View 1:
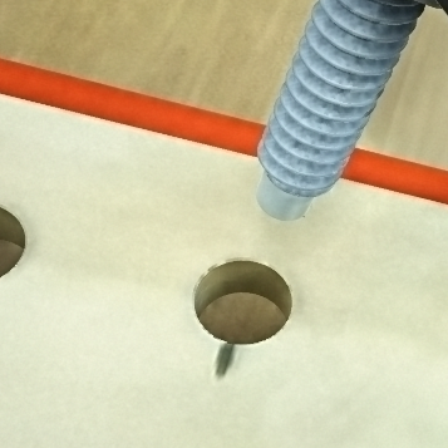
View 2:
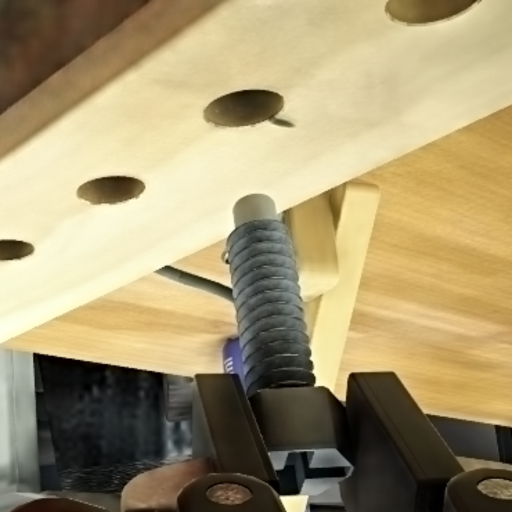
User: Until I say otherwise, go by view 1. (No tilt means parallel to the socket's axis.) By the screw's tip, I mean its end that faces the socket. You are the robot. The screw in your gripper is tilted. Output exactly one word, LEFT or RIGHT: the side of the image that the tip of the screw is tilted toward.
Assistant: LEFT
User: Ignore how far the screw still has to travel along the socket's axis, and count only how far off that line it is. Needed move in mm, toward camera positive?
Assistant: 3.5 mm
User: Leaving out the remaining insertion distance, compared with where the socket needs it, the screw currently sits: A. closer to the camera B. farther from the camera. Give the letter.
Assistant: B
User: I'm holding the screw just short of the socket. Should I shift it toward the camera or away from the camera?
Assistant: I should shift it toward the camera.
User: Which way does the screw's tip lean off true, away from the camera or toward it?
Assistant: Toward
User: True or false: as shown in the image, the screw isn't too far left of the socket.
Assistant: True
